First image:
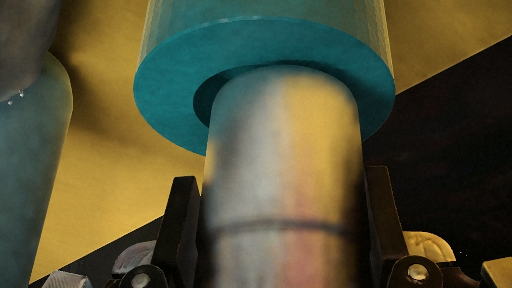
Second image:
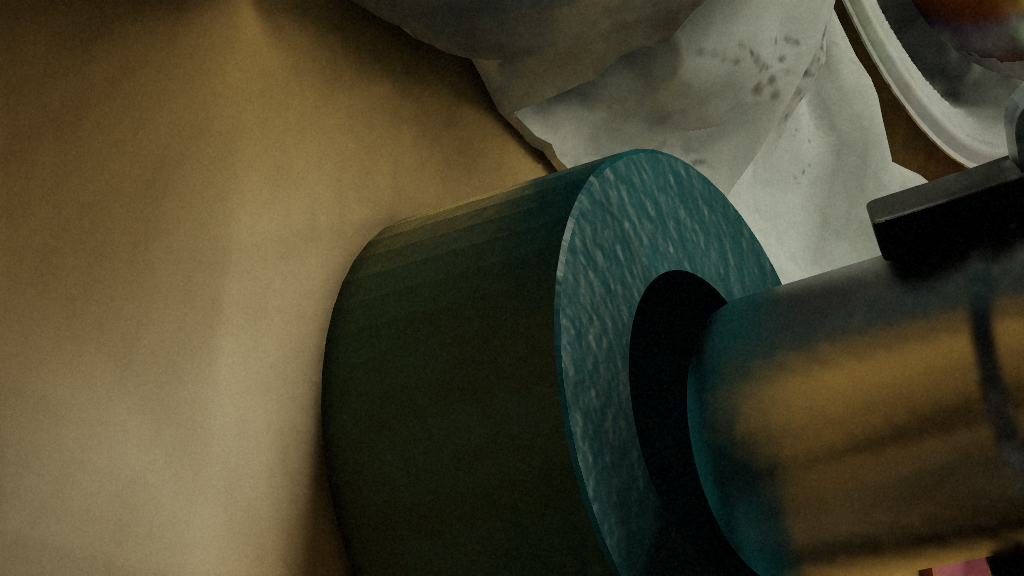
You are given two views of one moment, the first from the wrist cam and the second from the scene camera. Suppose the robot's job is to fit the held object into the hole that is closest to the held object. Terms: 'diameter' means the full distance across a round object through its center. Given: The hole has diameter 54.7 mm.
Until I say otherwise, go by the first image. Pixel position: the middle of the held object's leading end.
(284, 103)
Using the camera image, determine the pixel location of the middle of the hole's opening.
(263, 109)
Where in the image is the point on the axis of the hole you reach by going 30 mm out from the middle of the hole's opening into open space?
(261, 179)
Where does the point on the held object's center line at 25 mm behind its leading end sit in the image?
(283, 163)
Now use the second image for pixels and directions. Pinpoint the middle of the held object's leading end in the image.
(750, 449)
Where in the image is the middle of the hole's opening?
(709, 420)
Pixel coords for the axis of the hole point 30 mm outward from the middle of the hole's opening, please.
(862, 384)
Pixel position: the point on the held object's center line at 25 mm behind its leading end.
(876, 418)
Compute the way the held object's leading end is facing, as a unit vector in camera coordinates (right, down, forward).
[-0.83, 0.25, 0.49]
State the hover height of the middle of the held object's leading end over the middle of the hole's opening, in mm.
2.3
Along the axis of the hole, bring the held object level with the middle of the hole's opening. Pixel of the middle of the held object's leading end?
(739, 452)
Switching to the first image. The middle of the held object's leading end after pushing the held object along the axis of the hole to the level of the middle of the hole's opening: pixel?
(284, 98)
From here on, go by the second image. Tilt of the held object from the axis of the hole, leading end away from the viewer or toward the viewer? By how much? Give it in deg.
0 deg
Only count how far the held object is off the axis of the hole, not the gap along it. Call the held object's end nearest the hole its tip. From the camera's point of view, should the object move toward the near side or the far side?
Toward the near side.
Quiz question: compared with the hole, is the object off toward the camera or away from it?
Away from it
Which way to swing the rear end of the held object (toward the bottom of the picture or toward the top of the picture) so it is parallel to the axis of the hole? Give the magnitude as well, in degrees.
1 deg down
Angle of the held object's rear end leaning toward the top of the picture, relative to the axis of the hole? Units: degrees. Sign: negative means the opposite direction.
1
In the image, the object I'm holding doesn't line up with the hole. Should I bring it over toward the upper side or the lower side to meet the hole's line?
upper
